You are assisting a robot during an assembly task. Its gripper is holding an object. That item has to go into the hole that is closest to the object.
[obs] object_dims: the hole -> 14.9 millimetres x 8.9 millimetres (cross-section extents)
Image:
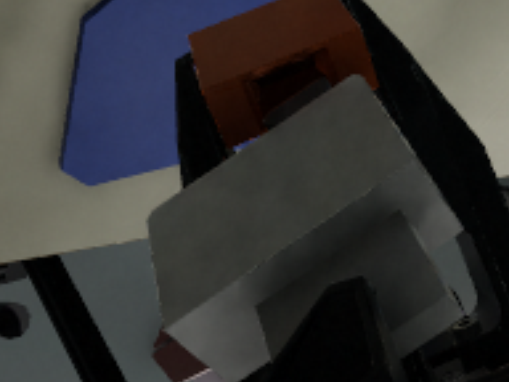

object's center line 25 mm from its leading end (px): (338, 181)
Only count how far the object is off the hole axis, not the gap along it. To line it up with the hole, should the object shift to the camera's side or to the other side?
the camera's side
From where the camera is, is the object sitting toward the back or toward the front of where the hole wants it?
back
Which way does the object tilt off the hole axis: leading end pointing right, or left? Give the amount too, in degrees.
1° left
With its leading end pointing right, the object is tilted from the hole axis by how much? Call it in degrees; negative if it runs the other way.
-1
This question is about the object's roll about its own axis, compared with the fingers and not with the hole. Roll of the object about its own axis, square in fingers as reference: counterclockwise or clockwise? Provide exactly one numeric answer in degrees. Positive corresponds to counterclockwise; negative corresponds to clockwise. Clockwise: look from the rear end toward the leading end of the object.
-1
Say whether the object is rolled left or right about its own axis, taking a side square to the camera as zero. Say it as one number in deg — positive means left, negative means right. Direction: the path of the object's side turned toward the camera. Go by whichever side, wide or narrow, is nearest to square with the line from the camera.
10
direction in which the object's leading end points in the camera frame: [-0.30, -0.47, 0.83]
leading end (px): (299, 103)
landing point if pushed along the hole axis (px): (297, 98)
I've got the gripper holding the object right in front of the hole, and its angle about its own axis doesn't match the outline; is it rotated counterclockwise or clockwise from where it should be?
It's rotated 14° counterclockwise from where it should be.
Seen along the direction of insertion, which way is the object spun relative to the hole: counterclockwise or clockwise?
It's spun counterclockwise.
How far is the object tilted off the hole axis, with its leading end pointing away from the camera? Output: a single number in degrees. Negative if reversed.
-6
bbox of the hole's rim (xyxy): [244, 50, 341, 126]
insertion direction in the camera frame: [-0.25, -0.39, 0.89]
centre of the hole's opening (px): (293, 89)
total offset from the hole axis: 2 mm
